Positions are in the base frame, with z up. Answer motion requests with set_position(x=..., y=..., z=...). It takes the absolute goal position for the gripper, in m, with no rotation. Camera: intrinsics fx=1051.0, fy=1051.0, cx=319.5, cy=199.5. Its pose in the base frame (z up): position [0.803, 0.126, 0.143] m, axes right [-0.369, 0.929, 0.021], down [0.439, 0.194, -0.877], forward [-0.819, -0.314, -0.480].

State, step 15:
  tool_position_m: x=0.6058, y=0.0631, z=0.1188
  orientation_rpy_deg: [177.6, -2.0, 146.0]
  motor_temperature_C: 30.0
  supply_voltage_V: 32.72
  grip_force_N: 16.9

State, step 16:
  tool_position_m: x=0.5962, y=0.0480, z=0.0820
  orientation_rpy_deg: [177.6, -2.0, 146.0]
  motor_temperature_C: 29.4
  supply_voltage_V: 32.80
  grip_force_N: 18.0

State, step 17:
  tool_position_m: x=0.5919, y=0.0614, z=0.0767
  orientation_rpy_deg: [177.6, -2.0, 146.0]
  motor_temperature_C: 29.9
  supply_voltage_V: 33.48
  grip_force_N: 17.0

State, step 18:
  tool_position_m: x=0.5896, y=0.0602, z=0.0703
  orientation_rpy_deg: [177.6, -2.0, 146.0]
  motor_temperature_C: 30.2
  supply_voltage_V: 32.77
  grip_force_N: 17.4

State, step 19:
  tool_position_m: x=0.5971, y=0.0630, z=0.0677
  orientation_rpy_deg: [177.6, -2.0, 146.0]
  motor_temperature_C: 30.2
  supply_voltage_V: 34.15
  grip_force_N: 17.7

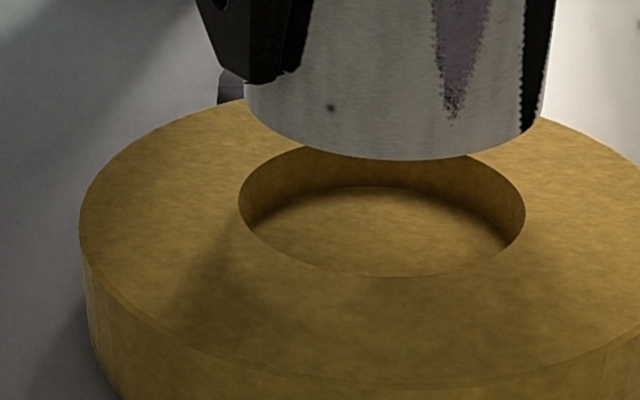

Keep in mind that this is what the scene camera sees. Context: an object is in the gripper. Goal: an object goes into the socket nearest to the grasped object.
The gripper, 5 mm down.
set_position(x=0.5971, y=0.0630, z=0.0627)

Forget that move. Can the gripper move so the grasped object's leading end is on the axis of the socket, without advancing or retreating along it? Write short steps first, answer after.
Now at x=0.5971, y=0.0630, z=0.0677
Move by x=0.0006, y=-0.0010, z=0.0000
x: 0.5971 + 0.0006 = 0.5977
y: 0.0630 - 0.0010 = 0.0620
z: 0.0677 + 0.0000 = 0.0677
Answer: set_position(x=0.5977, y=0.0620, z=0.0677)

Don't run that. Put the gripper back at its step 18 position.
set_position(x=0.5896, y=0.0602, z=0.0703)
